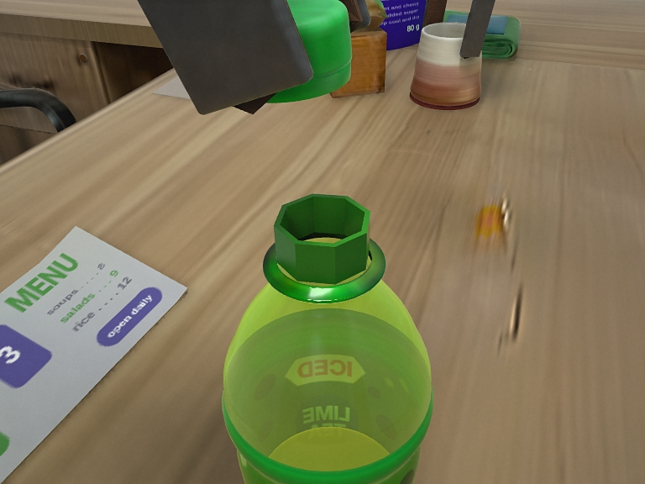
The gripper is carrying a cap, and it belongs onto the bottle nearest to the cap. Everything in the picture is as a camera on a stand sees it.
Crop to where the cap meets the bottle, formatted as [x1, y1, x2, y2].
[140, 0, 450, 310]
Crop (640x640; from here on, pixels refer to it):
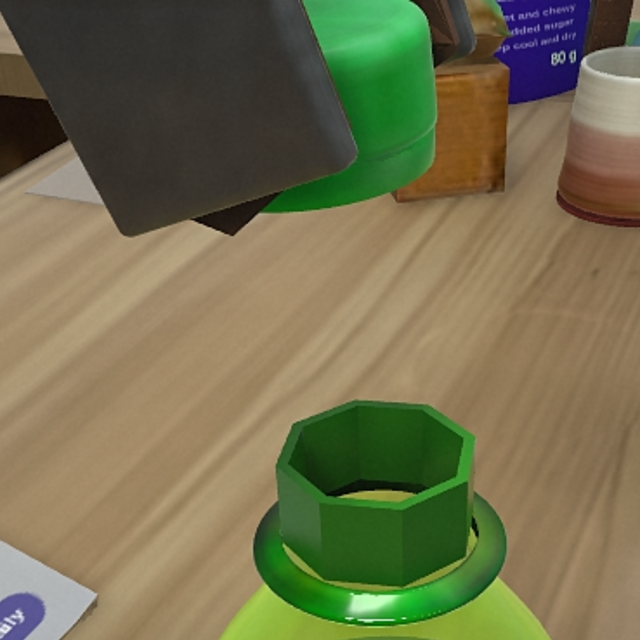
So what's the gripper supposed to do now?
Swing the cap's back end 3° right, pivoting on its lower end. Shift the cap 7.0 mm right and 9.6 mm closer to the camera. Then guide it straight on.
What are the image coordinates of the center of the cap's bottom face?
(304, 163)
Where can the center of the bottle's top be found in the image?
(377, 450)
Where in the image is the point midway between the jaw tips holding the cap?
(311, 129)
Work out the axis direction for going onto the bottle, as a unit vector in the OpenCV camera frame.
[0.02, 0.81, 0.58]
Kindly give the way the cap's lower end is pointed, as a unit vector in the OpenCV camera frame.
[0.08, 0.82, 0.57]
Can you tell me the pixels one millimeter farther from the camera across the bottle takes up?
4.5
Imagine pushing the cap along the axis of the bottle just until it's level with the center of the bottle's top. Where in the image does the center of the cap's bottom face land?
(319, 411)
